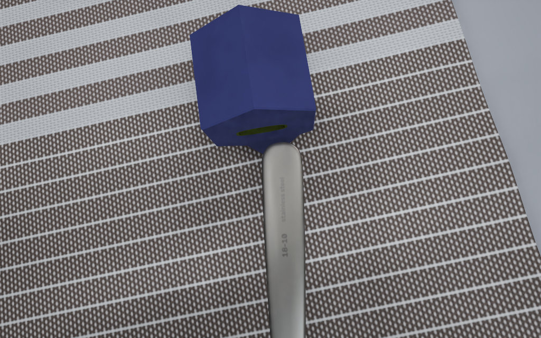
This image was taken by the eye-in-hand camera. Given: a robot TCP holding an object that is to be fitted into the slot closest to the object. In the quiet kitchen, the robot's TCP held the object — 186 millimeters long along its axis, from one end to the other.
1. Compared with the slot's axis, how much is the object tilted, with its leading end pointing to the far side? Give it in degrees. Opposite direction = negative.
4

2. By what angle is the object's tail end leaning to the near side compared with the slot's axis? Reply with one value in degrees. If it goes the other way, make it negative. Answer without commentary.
4

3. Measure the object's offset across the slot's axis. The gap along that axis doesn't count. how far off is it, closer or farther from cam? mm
closer, 6.4 mm

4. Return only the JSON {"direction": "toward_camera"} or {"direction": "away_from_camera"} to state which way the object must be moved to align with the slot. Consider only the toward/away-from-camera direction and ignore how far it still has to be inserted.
{"direction": "away_from_camera"}

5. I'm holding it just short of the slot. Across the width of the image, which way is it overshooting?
To the right.

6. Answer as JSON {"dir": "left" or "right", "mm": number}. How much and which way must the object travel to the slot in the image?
{"dir": "left", "mm": 6.0}

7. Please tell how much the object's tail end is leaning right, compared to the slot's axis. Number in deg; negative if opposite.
-7

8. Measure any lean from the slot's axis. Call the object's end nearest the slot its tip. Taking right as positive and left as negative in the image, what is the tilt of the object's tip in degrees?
7°

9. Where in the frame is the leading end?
(281, 142)

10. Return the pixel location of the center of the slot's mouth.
(261, 130)

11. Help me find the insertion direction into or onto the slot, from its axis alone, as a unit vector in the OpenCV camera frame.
[-0.15, -0.97, 0.19]

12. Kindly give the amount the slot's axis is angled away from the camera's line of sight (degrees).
73°

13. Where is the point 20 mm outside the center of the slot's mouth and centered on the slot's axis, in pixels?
(270, 185)

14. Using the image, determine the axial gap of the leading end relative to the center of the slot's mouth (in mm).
7.2 mm

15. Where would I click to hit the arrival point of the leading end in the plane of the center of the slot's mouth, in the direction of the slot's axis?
(277, 121)
